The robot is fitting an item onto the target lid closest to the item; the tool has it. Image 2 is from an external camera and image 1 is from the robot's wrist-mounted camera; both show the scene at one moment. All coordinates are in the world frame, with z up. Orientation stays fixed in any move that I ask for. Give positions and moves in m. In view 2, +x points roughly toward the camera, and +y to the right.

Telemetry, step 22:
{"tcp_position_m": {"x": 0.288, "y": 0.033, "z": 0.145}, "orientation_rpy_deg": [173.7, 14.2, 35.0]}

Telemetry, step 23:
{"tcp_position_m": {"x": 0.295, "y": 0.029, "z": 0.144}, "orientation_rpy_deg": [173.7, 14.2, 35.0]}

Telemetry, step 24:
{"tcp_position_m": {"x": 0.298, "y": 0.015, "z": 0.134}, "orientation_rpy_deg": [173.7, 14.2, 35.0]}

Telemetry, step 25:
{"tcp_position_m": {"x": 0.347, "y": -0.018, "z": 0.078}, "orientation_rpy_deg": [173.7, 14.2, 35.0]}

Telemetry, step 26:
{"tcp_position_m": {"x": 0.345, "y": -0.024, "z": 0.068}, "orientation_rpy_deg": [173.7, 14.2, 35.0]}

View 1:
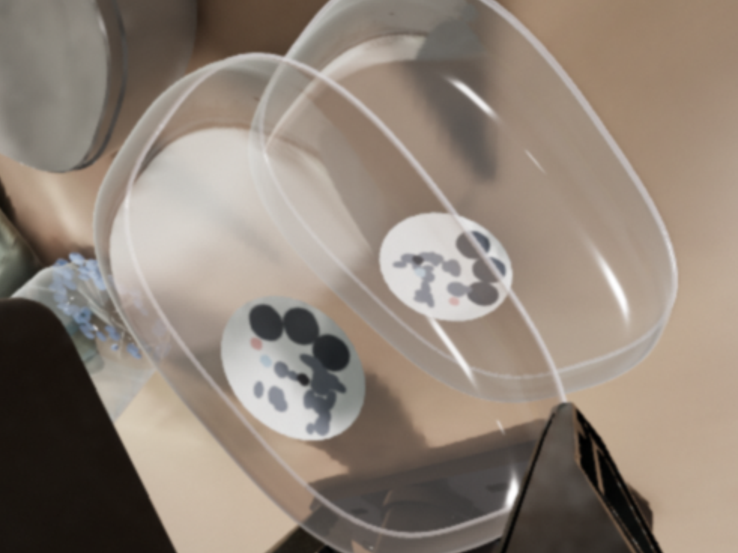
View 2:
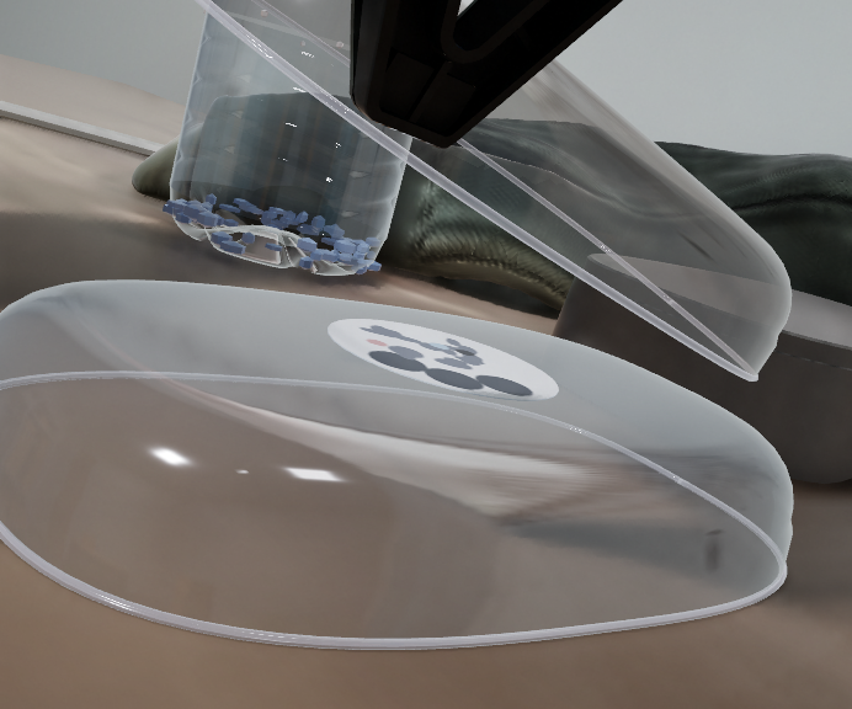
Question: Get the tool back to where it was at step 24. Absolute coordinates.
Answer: {"x": 0.298, "y": 0.015, "z": 0.134}

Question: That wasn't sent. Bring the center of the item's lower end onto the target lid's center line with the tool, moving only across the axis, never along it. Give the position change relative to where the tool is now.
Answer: {"x": 0.025, "y": 0.002, "z": 0.000}

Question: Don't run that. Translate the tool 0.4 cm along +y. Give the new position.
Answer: {"x": 0.345, "y": -0.020, "z": 0.068}
